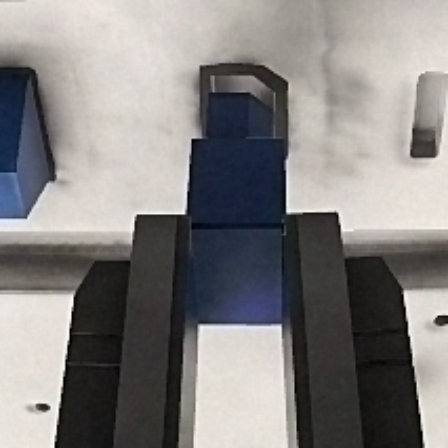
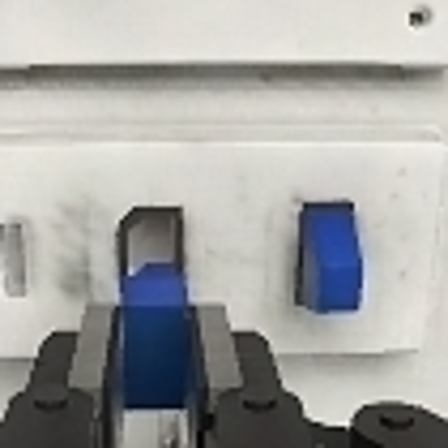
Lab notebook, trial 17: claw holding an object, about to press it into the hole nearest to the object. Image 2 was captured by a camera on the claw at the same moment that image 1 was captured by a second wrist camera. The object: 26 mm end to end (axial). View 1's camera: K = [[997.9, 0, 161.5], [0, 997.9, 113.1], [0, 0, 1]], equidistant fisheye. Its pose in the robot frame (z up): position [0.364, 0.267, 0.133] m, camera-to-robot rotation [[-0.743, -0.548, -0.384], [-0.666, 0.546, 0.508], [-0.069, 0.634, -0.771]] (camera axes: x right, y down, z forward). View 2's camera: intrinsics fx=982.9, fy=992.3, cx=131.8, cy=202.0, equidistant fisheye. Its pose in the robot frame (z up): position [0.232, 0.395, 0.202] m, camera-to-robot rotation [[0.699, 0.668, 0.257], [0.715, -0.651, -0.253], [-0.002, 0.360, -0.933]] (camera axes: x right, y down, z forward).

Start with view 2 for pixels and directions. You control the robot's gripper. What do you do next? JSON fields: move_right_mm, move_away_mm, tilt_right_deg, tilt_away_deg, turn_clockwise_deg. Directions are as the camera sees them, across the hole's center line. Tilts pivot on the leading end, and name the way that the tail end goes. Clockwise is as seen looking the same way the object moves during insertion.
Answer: {"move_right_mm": 0.0, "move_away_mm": -5.4, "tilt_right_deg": -1, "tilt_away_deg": 4, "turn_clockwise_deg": 0}
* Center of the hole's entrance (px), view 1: (244, 122)
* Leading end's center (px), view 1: (242, 137)
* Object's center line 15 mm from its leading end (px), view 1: (239, 216)
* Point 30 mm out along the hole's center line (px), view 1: (242, 267)
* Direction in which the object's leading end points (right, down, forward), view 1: [0.08, -0.68, 0.73]
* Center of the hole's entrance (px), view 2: (150, 258)
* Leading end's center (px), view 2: (151, 303)
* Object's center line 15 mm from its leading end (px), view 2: (154, 335)
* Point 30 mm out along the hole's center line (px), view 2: (152, 327)
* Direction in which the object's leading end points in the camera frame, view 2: [-0.01, -0.30, 0.95]
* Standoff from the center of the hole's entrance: 0.0099 m
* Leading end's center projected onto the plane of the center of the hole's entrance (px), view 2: (151, 282)
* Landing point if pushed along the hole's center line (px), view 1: (242, 94)
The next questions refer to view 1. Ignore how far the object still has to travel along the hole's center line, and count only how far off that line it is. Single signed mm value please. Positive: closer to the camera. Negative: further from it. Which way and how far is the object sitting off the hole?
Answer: 5.4
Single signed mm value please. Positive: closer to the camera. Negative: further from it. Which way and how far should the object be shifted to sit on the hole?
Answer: -5.4
